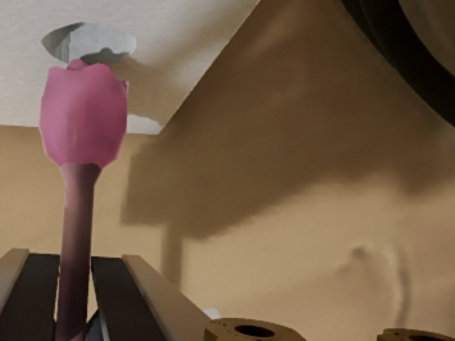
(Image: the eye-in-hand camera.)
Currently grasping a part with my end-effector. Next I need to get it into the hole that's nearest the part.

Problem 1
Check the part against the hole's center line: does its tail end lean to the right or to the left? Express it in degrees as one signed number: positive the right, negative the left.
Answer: -1

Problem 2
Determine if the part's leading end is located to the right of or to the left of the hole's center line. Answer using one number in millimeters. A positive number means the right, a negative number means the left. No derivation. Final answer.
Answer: -0.3

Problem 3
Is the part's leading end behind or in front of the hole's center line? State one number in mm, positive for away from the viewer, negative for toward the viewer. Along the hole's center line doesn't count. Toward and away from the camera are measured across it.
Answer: 3.2

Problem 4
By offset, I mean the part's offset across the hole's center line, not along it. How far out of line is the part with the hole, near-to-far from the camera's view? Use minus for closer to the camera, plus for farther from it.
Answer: +3.2 mm

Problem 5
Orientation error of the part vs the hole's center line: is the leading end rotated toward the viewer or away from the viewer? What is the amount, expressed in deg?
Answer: 0 degrees
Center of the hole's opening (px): (89, 46)
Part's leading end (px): (87, 70)
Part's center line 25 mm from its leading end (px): (80, 180)
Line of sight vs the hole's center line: 66 degrees

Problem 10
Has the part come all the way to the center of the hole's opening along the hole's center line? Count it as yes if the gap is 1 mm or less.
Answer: No
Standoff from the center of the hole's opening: 3.9 mm
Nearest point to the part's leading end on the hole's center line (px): (88, 64)
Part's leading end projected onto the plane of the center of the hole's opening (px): (87, 52)
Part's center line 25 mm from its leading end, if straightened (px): (81, 180)
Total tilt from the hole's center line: 1 degree
